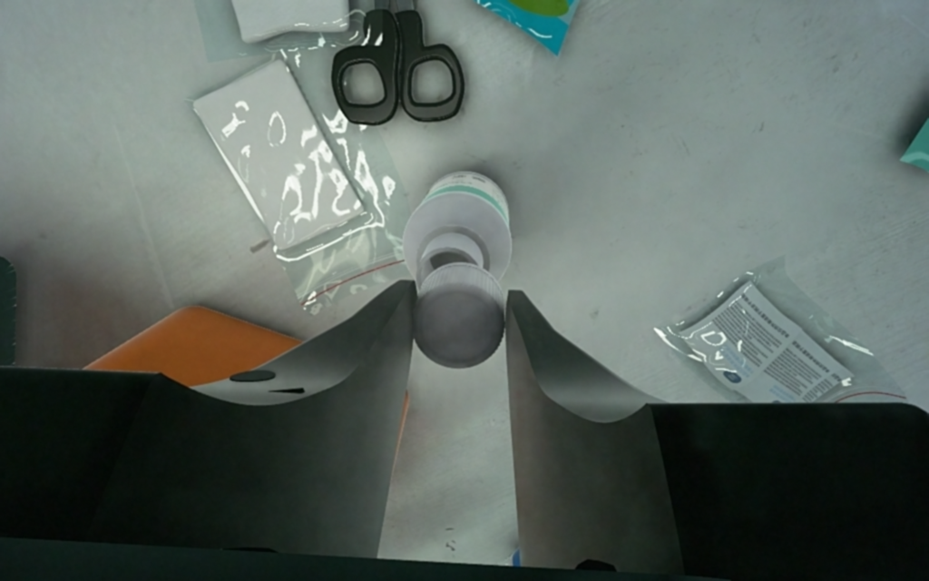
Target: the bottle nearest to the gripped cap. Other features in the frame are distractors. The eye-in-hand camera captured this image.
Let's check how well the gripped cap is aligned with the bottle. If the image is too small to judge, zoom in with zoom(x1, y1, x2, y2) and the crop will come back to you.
zoom(400, 230, 550, 380)
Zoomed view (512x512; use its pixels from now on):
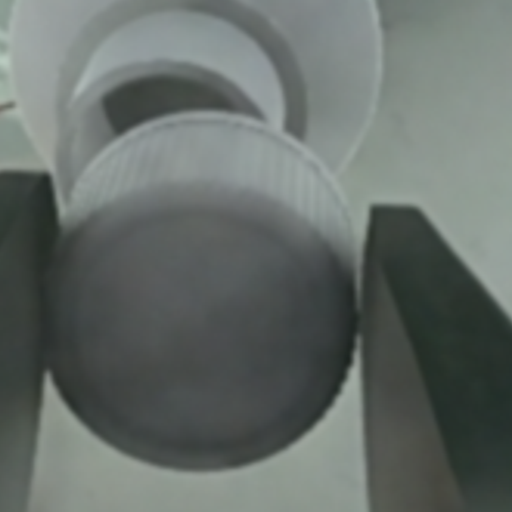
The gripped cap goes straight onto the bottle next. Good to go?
No. Swing the gripped cap's back end 3° further from the camera, pivoting on its leading end. Shift the gripped cap 5.8 mm to the left and 2.8 mm nearer to the camera. Then guide it straight on.
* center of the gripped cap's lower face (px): x=208, y=252
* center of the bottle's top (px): x=165, y=167
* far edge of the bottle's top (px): x=144, y=268
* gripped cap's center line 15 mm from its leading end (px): x=199, y=311
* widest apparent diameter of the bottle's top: 226 px
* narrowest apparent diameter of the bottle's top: 207 px
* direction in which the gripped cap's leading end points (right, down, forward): [0.04, -0.32, 0.95]
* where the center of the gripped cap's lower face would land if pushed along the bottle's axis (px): x=216, y=204
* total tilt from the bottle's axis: 3°
